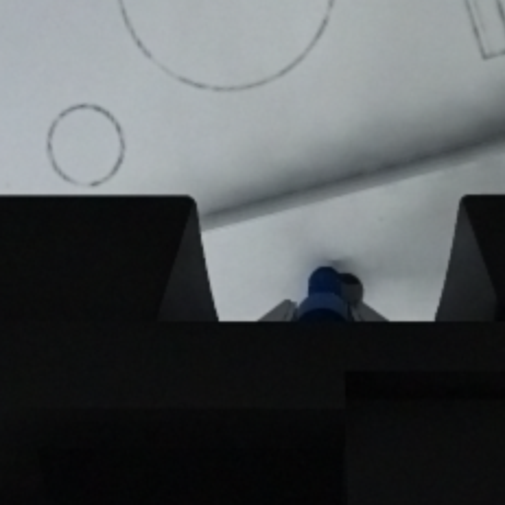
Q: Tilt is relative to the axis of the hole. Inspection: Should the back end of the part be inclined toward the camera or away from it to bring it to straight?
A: The back end should be inclined 3° away from the camera.
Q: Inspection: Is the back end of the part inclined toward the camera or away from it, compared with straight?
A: The back end is inclined 3° toward the camera.
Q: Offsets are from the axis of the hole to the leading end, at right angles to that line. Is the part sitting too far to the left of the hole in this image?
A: Yes
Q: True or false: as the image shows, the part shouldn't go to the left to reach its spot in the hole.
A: True
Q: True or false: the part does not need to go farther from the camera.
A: False
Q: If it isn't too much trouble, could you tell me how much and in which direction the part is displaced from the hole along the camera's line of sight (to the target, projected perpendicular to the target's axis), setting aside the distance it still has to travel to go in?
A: 1.7 mm toward the camera
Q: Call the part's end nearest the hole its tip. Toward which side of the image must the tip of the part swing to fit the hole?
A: Right
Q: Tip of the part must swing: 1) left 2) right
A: 2
